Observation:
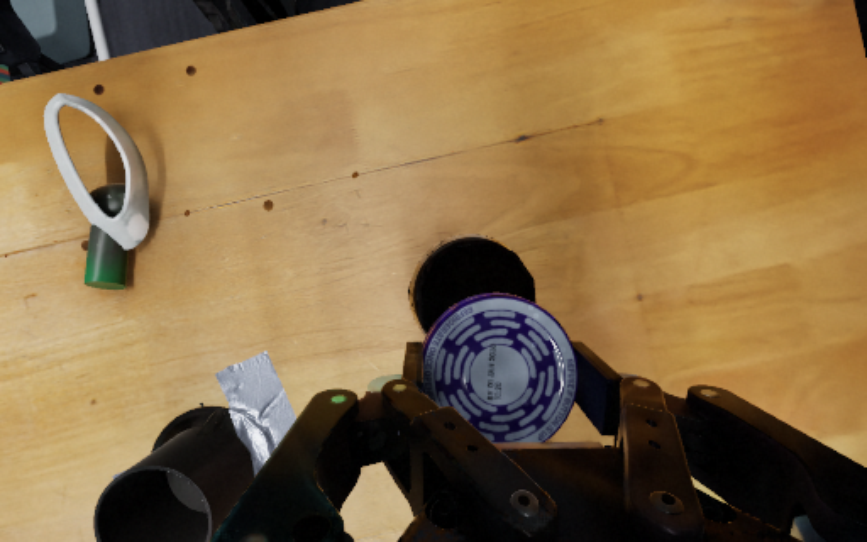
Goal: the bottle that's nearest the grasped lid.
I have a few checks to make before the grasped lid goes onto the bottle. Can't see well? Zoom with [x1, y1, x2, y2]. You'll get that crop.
[250, 80, 670, 500]
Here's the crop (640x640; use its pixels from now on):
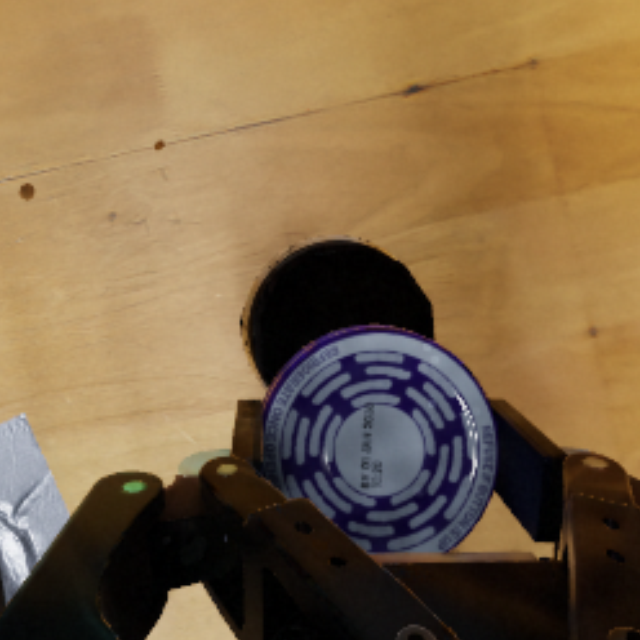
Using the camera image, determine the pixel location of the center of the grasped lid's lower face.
[373, 443]
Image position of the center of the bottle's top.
[344, 335]
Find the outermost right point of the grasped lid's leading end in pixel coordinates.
[490, 442]
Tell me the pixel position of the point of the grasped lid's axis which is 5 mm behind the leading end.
[376, 447]
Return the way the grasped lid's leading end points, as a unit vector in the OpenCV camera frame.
[-0.03, 0.05, 1.00]
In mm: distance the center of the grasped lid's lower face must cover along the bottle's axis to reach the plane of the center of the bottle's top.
Can't tell exactly when looking along the axis: probably 12 to 31 mm. A side view would help.
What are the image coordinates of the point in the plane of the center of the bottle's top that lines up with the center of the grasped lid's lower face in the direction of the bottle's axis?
[361, 423]
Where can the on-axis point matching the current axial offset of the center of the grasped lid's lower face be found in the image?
[353, 342]
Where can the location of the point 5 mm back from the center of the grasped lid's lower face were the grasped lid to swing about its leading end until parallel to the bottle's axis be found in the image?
[376, 448]
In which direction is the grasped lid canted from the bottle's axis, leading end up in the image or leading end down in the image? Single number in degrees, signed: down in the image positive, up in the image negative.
3
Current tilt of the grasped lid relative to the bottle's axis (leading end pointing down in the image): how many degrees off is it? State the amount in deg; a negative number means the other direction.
3
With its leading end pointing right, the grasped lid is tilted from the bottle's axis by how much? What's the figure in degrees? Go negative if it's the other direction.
-2
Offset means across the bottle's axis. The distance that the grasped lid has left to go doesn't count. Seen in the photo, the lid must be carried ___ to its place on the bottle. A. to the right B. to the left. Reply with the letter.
B
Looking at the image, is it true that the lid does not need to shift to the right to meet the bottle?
Yes
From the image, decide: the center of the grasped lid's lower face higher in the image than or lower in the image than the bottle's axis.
lower
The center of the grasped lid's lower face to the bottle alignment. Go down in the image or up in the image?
up
